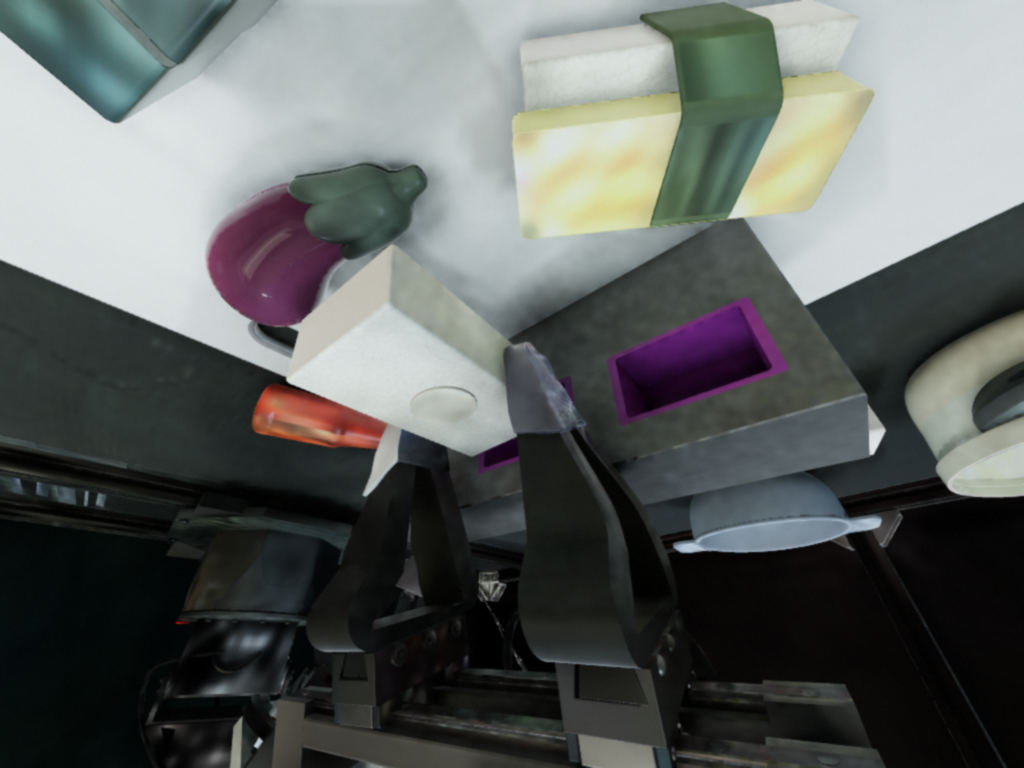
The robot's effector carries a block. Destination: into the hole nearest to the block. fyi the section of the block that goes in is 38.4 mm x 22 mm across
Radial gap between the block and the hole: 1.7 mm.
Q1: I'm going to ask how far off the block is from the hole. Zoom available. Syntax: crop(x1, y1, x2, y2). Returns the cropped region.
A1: crop(310, 140, 740, 570)
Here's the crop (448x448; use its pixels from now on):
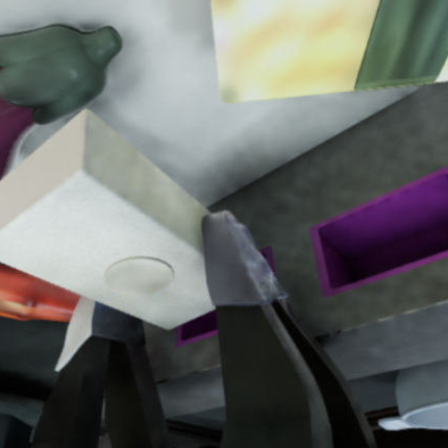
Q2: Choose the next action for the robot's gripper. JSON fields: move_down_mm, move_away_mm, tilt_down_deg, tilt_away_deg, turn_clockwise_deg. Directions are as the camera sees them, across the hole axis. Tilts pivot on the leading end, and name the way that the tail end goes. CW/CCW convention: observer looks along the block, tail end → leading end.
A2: {"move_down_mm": 0.3, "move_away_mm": 1.5, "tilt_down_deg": -1, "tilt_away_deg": 7, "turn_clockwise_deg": 6}
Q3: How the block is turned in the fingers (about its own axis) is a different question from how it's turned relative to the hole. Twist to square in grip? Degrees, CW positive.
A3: +6°
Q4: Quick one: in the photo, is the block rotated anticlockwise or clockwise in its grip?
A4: It's rotated anticlockwise in its grip.
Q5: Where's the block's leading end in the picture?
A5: (206, 286)
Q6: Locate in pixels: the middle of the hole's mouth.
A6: (222, 297)
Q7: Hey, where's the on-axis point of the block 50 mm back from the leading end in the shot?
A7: (100, 223)
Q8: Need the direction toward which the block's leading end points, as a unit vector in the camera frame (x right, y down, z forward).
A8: [0.57, 0.40, 0.72]
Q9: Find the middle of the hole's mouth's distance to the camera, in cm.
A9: 15.0 cm
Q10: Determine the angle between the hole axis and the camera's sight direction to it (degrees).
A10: 46°
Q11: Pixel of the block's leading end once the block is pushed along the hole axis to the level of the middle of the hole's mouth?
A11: (225, 298)
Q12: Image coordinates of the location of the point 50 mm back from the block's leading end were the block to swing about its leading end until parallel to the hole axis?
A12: (95, 214)
